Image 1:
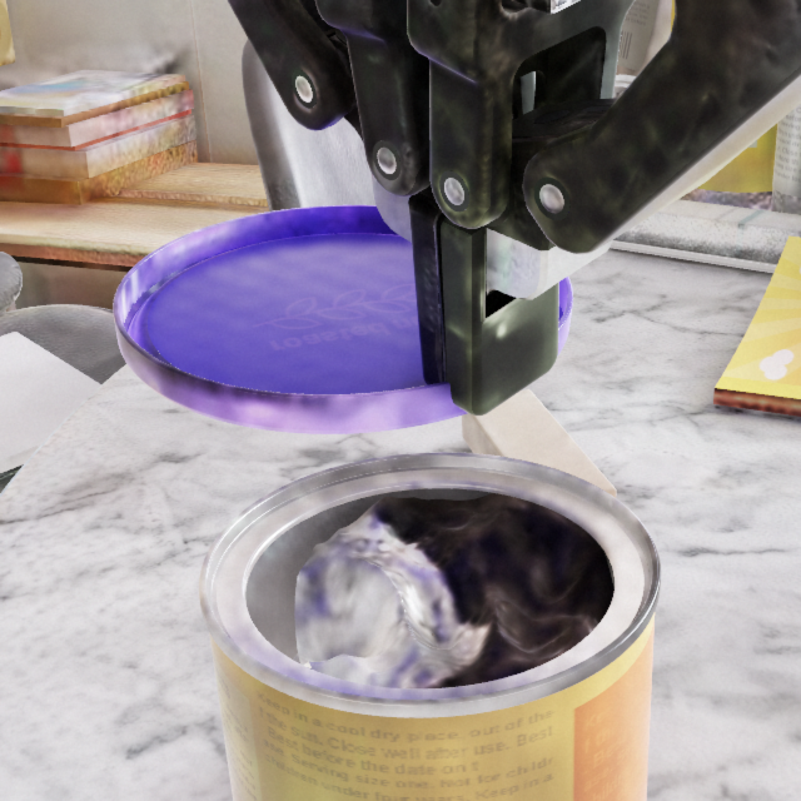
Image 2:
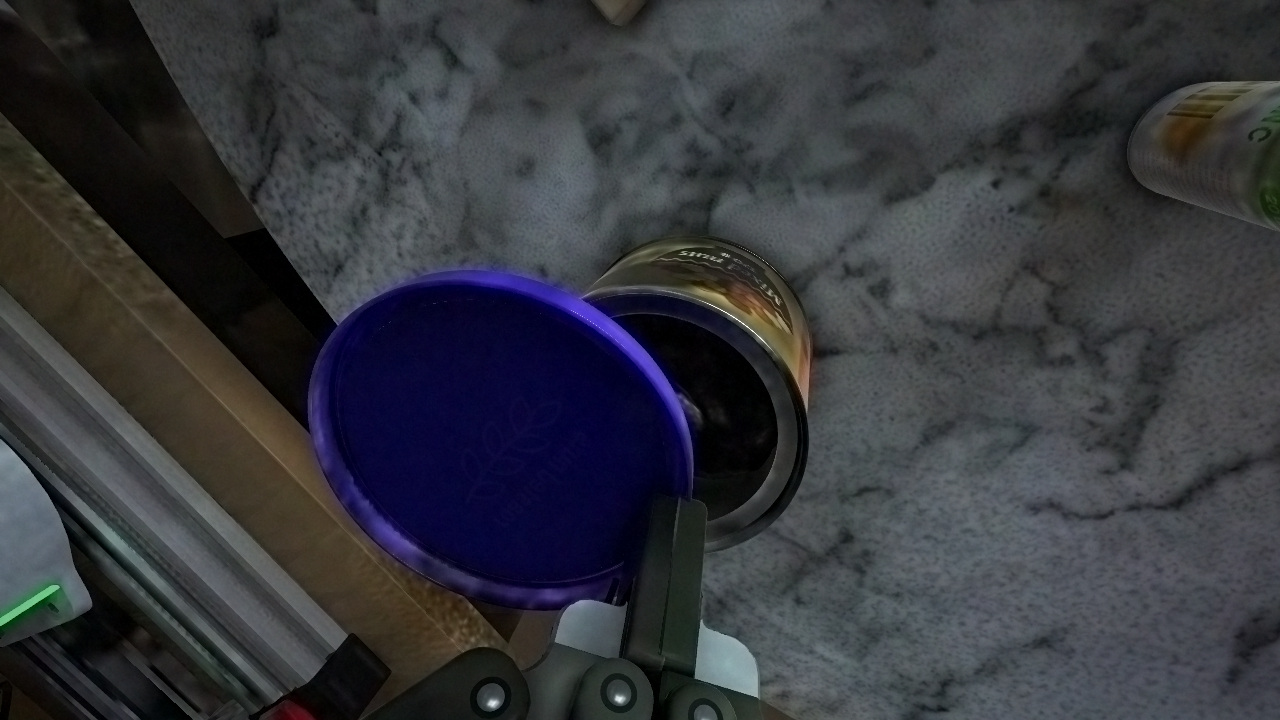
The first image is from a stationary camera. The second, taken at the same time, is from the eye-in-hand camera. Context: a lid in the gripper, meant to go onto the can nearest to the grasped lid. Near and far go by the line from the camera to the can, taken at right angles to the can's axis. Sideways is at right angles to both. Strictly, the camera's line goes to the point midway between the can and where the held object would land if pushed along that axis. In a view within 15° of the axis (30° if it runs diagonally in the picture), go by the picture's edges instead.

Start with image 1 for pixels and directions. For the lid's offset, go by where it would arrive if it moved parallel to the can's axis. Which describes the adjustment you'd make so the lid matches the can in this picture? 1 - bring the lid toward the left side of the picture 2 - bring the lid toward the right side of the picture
2

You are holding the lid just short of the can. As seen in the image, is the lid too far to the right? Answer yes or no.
No

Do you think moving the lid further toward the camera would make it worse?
No

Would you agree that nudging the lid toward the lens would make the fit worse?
No

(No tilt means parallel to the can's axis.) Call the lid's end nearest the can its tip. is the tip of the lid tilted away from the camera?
yes

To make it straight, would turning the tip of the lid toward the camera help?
Yes

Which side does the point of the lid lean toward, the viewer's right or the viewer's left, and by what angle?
The viewer's left, 2°
